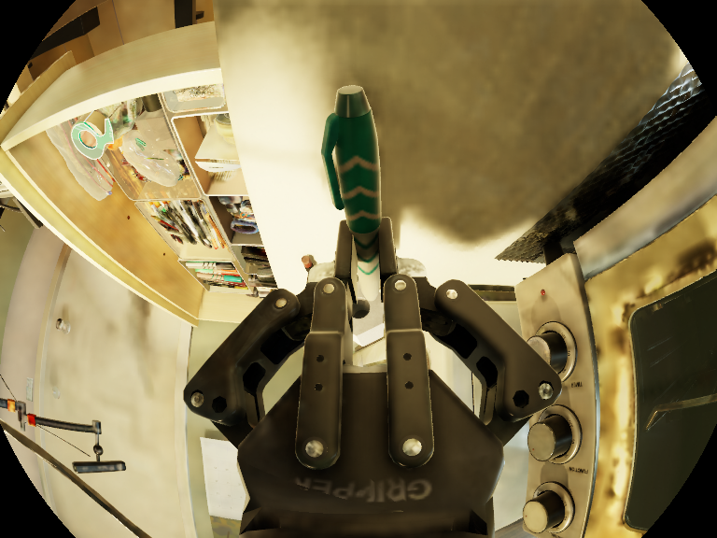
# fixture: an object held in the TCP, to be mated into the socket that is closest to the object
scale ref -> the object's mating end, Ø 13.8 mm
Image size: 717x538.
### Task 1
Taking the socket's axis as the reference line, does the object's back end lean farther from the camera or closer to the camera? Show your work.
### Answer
If it were straight, the object would be seen about 18° from end-on
It's seen about 24° from end-on
Its back end leans 24 - 18 = 6° farther from the camera, so its leading end points closer to the camera
Answer: Farther

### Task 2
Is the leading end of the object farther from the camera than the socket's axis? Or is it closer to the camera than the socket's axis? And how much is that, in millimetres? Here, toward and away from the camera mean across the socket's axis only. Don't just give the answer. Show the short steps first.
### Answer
Leading end at (371, 295), socket at (358, 307)
Gap along the axis ≈ 17.7 mm
Pushed straight in, it lands at (372, 302)
Its miss has a component of 1.8 px farther from the camera
Scale that way ≈ 1.23 px/mm
Offset = 1.8 / 1.23 = 1.5 mm
Answer: Farther, 1.5 mm

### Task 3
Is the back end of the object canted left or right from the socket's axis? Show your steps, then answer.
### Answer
Leading end at (371, 295)
50 mm back along its center line: (367, 259)
If it were straight, that would be at (366, 267)
The difference has a component of 2.8 px right
At about 1.82 px/mm, that's 2.8 / 1.82 = 1.5 mm
Its back end leans asin(1.5 / 50) = 2° that way, so its leading end points left
Answer: Right
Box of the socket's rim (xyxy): [347, 296, 370, 318]
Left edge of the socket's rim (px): (347, 310)
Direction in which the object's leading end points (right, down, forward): [0.08, 0.49, 0.87]
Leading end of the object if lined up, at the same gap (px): (356, 301)
